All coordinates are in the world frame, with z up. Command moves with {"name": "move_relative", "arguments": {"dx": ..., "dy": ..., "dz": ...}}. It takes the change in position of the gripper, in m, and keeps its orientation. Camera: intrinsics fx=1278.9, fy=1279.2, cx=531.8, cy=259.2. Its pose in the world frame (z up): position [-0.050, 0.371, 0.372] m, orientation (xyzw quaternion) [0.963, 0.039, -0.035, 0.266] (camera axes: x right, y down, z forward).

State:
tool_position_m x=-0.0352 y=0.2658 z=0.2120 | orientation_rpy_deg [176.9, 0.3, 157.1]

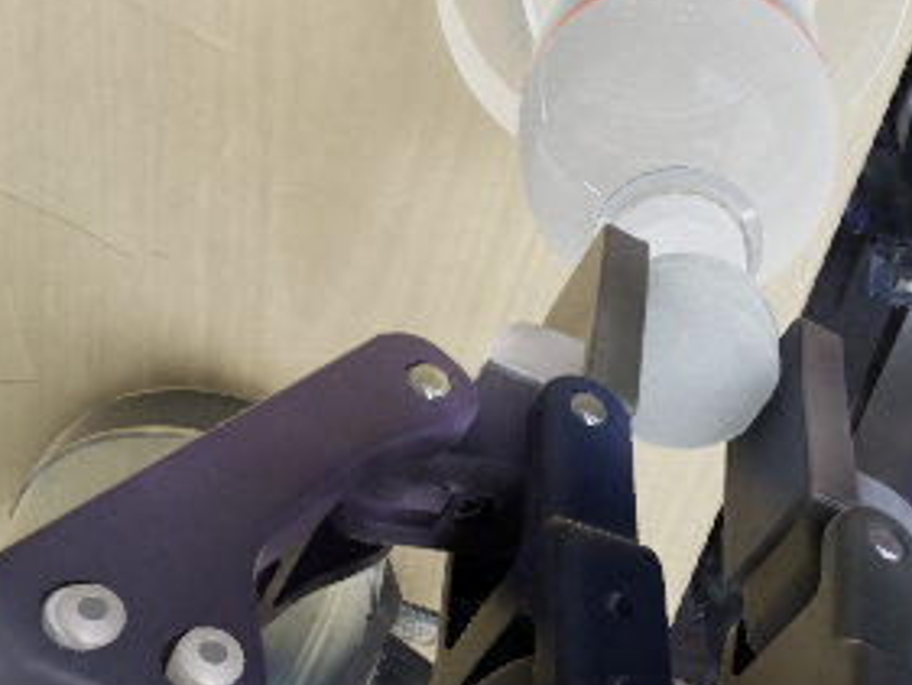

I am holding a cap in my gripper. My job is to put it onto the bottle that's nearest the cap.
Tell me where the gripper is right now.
x=-0.0352 y=0.2658 z=0.2120
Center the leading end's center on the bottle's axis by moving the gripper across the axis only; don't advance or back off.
{"name": "move_relative", "arguments": {"dx": 0.0000, "dy": -0.0022, "dz": 0.0000}}
